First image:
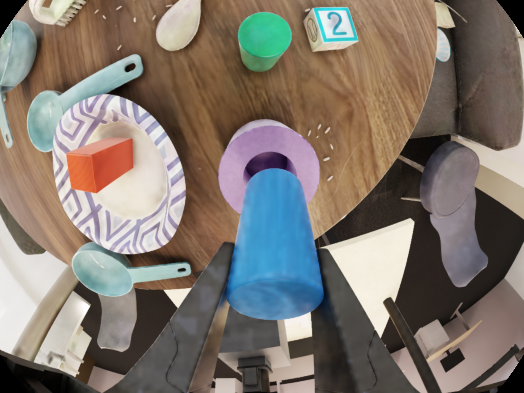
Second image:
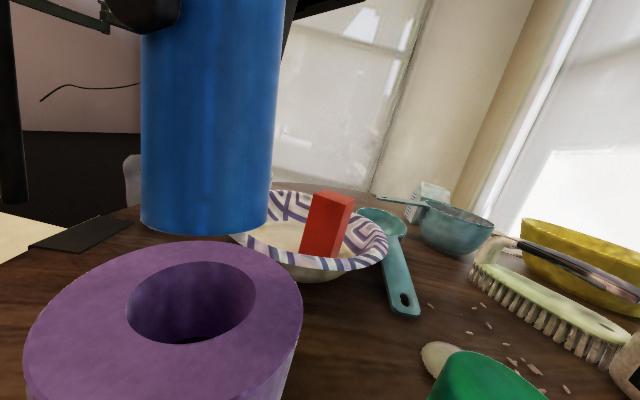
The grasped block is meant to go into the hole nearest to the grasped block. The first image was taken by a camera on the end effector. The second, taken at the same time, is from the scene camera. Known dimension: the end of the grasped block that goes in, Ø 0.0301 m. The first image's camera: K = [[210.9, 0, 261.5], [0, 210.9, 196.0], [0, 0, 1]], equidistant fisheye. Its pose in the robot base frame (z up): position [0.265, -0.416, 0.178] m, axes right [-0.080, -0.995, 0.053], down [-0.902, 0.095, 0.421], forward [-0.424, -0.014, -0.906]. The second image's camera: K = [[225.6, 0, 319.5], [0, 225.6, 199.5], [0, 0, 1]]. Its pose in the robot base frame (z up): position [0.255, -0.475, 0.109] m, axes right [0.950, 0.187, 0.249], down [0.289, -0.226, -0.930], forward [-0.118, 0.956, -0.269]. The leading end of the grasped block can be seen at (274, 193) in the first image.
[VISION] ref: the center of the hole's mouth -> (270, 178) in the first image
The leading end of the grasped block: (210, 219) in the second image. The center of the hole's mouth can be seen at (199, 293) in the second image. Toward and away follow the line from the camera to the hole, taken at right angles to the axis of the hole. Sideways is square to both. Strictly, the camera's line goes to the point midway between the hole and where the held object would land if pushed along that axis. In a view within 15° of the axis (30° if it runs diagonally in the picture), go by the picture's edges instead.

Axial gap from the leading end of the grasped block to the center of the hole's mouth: 24.7 mm
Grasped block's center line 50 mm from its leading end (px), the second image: (218, 15)
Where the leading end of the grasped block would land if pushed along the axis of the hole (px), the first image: (270, 177)
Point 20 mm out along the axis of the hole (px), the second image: (206, 234)
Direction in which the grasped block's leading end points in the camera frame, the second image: [-0.11, 0.98, 0.15]

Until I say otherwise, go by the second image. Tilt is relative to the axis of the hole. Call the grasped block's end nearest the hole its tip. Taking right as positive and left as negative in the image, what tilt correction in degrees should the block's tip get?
-5°

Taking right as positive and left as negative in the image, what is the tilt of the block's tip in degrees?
5°
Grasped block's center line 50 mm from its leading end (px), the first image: (276, 277)

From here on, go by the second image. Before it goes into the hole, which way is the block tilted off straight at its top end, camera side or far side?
Far side
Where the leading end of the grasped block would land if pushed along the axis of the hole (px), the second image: (200, 293)
